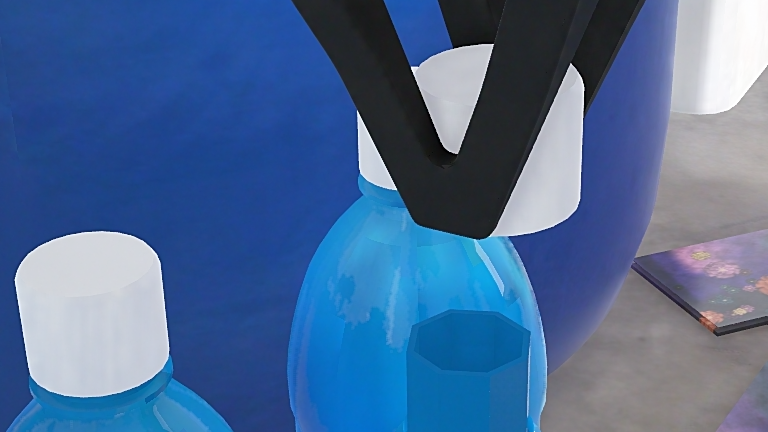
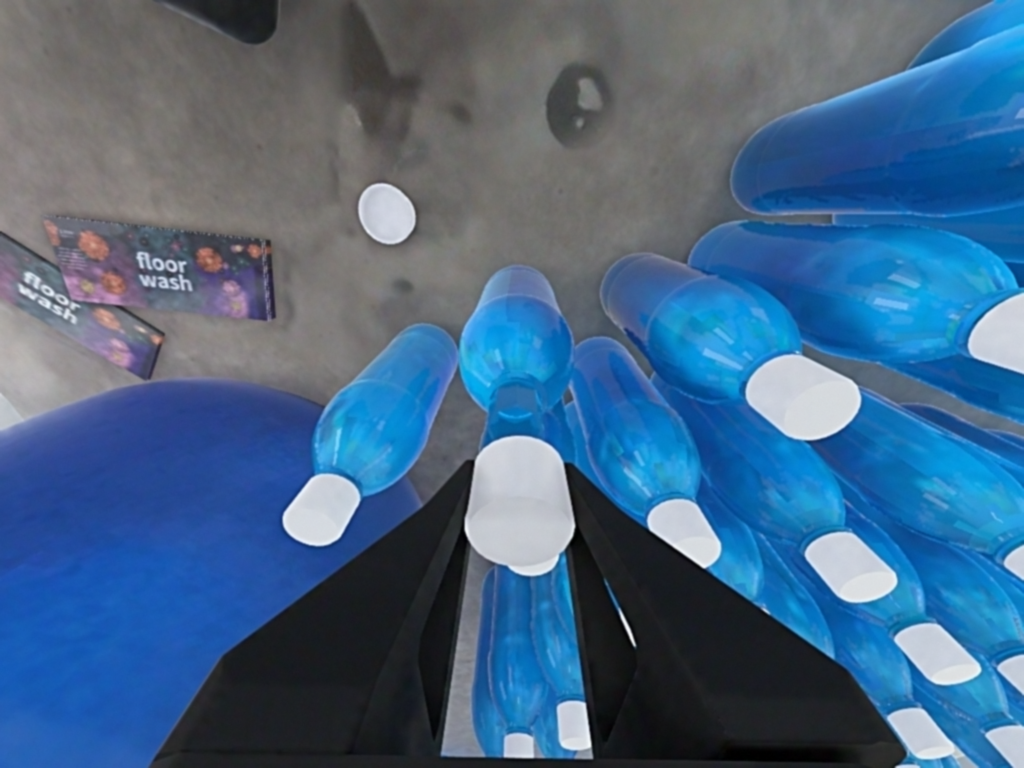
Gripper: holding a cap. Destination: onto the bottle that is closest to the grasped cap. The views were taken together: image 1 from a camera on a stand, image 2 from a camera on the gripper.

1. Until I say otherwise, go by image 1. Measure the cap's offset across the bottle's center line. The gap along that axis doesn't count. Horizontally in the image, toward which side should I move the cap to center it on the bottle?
The left.
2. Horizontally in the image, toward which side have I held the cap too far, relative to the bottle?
The right.
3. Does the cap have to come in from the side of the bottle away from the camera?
No
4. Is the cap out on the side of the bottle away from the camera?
No
